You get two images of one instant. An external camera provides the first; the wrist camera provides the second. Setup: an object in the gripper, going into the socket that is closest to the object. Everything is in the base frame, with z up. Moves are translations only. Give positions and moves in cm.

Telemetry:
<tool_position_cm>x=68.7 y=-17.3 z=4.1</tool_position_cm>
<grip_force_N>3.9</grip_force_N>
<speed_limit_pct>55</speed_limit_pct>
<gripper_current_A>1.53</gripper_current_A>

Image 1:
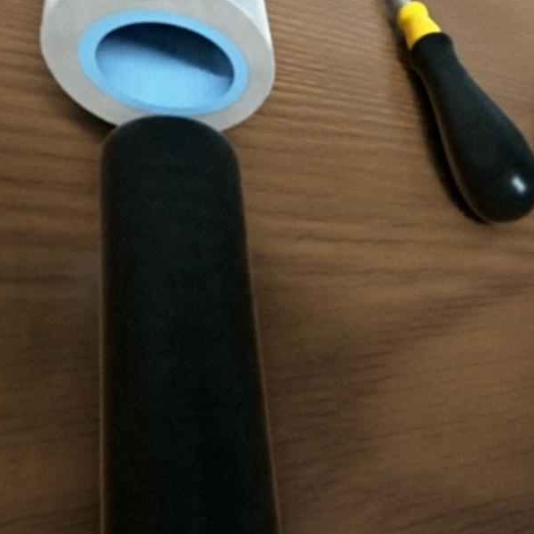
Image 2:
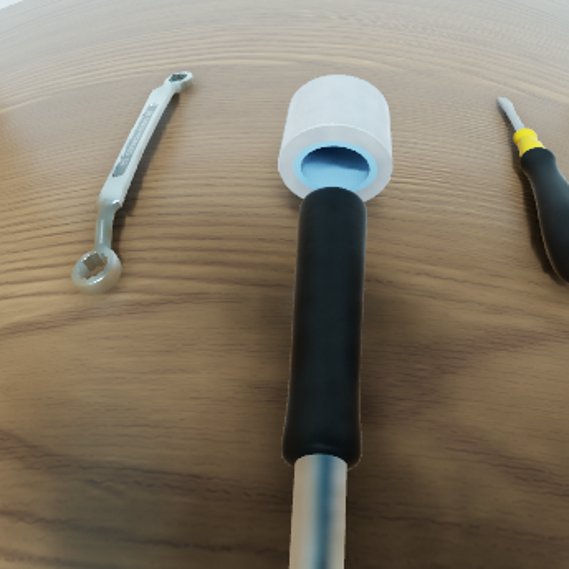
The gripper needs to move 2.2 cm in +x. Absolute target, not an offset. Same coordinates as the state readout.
x=70.9 y=-17.3 z=4.1
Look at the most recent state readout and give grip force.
3.9 N
